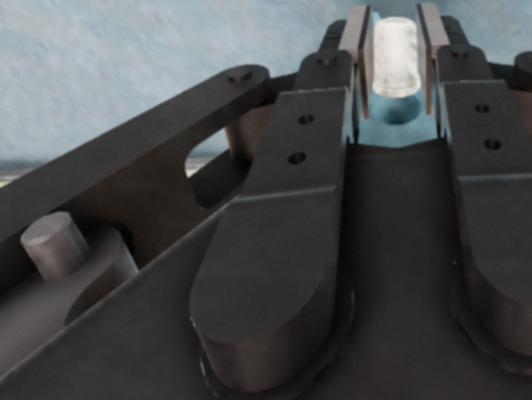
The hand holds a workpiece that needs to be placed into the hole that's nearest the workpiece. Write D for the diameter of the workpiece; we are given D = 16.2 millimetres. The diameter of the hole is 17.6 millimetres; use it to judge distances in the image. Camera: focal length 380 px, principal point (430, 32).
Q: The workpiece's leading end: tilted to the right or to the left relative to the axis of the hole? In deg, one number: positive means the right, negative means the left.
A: 0
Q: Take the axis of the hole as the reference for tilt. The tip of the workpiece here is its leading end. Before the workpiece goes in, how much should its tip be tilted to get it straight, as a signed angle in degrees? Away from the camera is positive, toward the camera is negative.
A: +10°
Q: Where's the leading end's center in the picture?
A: (396, 86)
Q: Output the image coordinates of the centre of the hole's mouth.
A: (396, 107)
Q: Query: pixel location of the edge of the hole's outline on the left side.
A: (371, 108)
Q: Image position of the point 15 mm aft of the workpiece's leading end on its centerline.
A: (395, 45)
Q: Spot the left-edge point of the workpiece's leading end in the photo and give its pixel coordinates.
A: (372, 87)
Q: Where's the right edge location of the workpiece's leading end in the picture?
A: (420, 85)
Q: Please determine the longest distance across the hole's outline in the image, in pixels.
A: 50
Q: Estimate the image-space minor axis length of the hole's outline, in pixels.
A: 33
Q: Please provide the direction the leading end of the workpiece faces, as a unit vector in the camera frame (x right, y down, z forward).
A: [-0.01, 0.94, 0.33]
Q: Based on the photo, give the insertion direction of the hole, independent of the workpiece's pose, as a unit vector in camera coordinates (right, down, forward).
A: [-0.03, 0.87, 0.49]
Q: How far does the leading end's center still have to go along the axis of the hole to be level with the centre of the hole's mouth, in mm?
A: 9.0 mm
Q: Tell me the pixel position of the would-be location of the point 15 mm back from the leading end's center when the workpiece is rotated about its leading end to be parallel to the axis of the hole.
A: (395, 49)
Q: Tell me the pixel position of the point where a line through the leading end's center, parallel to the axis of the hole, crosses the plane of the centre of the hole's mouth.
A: (397, 107)
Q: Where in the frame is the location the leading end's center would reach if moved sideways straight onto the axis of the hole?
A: (396, 86)
